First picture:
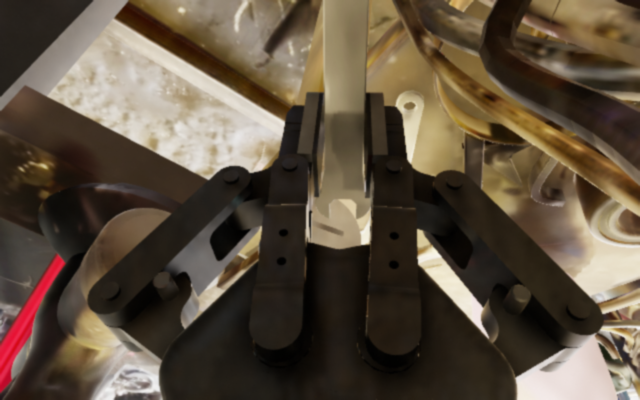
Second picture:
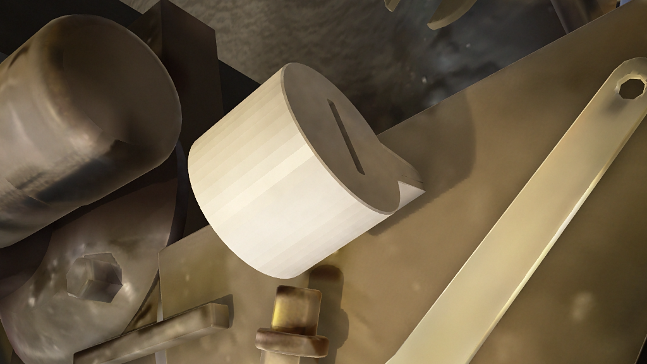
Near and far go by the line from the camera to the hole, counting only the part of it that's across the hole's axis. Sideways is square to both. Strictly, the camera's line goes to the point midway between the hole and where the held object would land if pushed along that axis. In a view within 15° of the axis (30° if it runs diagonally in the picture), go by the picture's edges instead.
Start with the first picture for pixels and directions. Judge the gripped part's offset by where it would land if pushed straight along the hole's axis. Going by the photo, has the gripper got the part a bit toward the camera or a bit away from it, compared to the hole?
A bit toward the camera, 18.4 mm.
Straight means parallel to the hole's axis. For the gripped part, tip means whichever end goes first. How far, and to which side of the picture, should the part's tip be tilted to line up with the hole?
25° to the left
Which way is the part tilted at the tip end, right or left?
Right
